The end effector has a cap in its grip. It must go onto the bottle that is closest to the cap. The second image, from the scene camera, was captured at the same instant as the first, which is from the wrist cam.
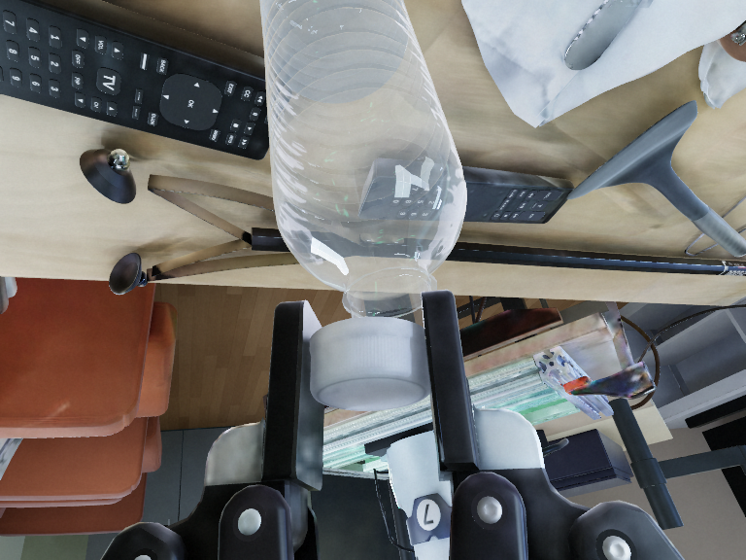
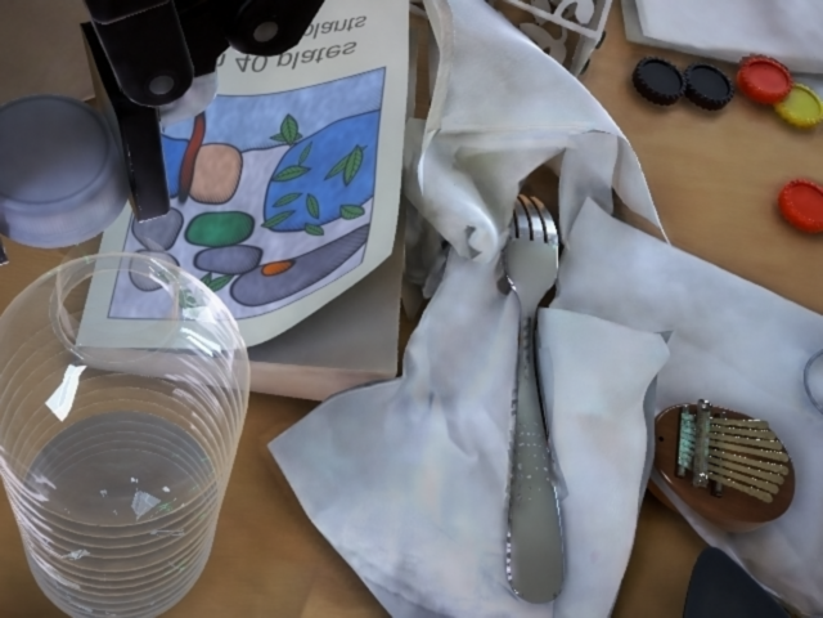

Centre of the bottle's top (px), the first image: [390, 298]
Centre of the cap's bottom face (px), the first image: [370, 343]
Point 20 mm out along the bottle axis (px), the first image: [403, 363]
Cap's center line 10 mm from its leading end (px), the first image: [372, 385]
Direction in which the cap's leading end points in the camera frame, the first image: [-0.03, -0.86, 0.51]
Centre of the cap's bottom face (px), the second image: [55, 185]
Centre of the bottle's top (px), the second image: [119, 304]
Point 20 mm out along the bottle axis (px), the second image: [118, 254]
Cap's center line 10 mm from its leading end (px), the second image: [45, 155]
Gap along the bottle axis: 20.5 mm
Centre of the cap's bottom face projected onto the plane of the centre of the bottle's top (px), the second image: [61, 242]
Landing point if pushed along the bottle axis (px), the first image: [358, 269]

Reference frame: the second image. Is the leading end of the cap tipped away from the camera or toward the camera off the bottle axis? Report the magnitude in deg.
Away, 2.1 degrees

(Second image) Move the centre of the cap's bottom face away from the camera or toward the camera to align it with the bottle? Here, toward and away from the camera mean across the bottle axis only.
Toward

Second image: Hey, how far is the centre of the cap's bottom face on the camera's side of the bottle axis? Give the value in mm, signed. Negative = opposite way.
-15.9

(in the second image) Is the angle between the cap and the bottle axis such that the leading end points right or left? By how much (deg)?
Right, 6.9 degrees

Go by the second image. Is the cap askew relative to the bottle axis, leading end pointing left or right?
Right
